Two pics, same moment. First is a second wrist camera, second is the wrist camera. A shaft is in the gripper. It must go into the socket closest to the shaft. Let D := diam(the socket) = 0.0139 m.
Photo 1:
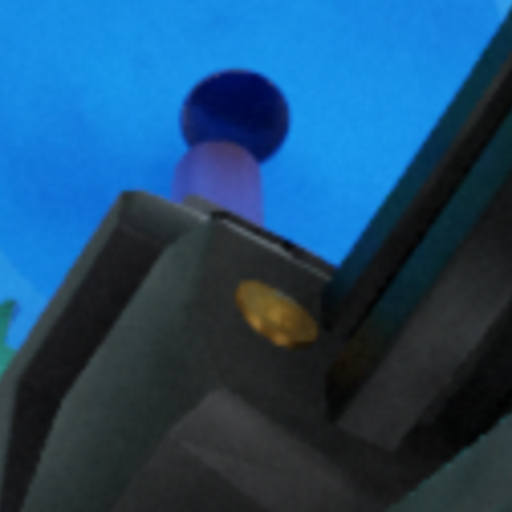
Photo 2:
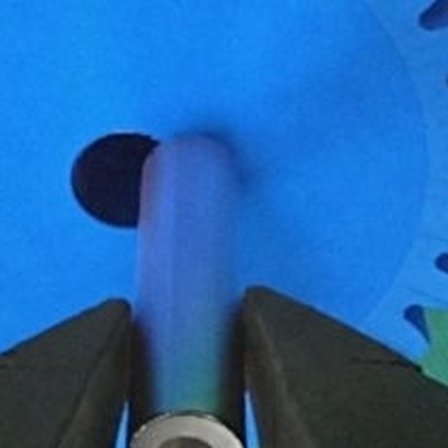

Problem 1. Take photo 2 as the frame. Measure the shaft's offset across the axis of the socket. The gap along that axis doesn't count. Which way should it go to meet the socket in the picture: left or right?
Left

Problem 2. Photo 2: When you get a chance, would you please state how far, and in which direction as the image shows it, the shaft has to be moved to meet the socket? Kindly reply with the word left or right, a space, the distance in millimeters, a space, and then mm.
left 7.9 mm

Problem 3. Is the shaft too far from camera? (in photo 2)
No

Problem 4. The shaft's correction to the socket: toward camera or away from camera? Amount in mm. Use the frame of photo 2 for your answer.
Away from camera, 2.6 mm.

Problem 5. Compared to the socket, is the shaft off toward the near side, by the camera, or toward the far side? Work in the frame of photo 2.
Toward the near side, 2.6 mm.
